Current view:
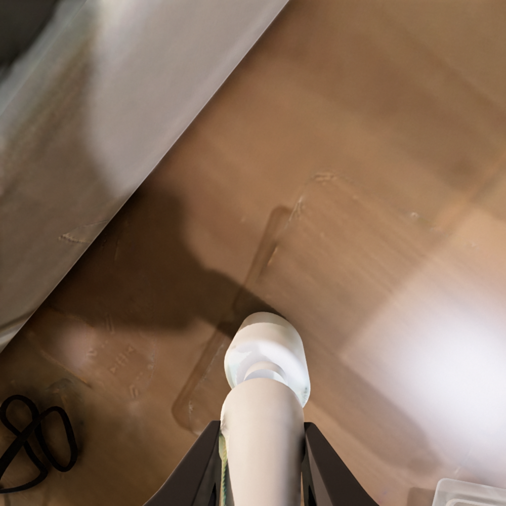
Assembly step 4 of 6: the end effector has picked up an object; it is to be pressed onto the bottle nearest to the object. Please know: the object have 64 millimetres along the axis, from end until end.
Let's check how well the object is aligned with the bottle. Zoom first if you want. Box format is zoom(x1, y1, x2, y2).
zoom(130, 266, 370, 506)
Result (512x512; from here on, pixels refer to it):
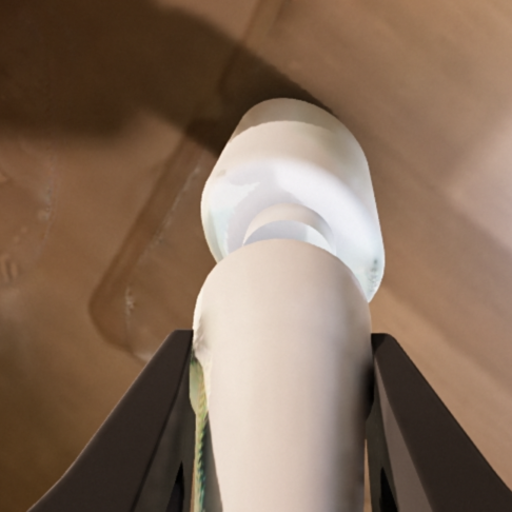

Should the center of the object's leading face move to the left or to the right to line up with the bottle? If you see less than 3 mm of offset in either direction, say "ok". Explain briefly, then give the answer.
Leading end at (282, 313), bottle at (286, 267)
Gap along the axis ≈ 16.4 mm
Pushed straight on, it lands at (289, 263)
Its miss has a component of 2.3 px to the right
Scale that way ≈ 6.18 px/mm
Offset = 2.3 / 6.18 = 0.4 mm
Answer: ok

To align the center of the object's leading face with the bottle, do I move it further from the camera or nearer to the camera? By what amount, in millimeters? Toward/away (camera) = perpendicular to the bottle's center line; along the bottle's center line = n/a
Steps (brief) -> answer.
Leading end at (282, 313), bottle at (286, 267)
Gap along the axis ≈ 16.4 mm
Pushed straight on, it lands at (289, 263)
Its miss has a component of 4.1 px nearer to the camera
Scale that way ≈ 6.02 px/mm
Offset = 4.1 / 6.02 = 0.7 mm
Answer: 0.7 mm further

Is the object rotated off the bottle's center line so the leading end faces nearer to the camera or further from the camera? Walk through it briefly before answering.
If it were straight, the object would be seen about 27° from end-on
It's seen about 37° from end-on
Its tail end leans 37 - 27 = 10° further from the camera, so its leading end points nearer to the camera
Answer: nearer
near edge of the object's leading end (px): (295, 236)
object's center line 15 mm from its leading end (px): (280, 393)
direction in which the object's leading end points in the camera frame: [0.05, -0.21, 0.98]
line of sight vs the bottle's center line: 24 deg
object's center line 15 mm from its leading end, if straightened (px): (274, 373)
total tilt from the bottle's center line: 10 deg
